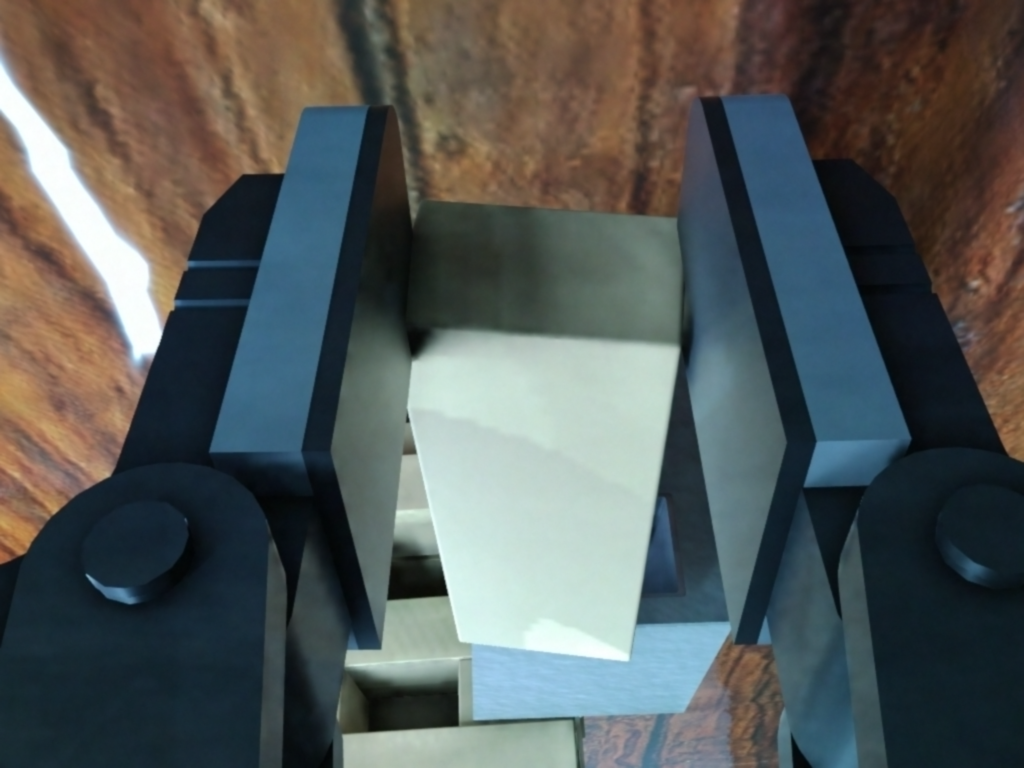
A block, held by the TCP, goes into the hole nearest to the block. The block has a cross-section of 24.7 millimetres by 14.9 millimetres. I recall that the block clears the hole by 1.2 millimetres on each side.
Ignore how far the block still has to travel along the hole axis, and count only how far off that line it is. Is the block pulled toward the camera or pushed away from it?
pulled
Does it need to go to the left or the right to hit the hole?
right
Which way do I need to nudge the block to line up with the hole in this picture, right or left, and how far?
Right, 5 mm
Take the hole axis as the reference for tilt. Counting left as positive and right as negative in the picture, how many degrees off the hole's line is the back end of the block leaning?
3.7°
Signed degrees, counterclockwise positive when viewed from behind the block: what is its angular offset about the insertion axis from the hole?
-10.1
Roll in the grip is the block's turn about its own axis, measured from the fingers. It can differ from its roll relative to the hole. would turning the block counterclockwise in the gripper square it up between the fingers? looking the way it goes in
yes
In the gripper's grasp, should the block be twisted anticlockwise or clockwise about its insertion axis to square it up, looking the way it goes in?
Anticlockwise
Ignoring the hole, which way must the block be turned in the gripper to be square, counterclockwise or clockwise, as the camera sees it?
It must be turned counterclockwise in the gripper.
